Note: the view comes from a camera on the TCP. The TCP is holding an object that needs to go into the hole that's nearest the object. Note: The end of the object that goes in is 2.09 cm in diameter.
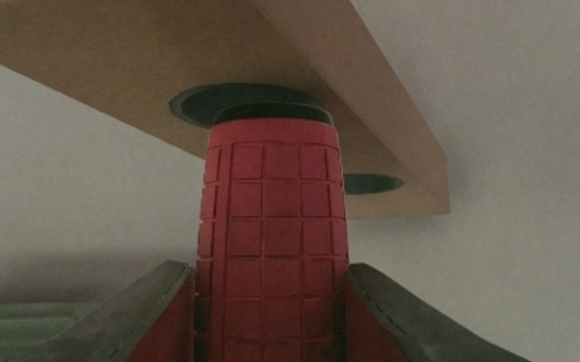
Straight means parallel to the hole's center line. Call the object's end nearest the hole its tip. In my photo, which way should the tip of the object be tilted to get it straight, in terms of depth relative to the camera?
Away from the camera
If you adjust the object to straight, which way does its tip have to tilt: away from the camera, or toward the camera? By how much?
Away from the camera, 7 degrees
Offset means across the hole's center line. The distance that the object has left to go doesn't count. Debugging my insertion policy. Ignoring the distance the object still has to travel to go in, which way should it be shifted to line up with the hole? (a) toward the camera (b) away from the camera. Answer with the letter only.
b
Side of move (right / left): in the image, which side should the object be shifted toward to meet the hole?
Left
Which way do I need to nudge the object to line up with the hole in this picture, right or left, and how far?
Left, 4 mm
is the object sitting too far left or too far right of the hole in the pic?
too far right
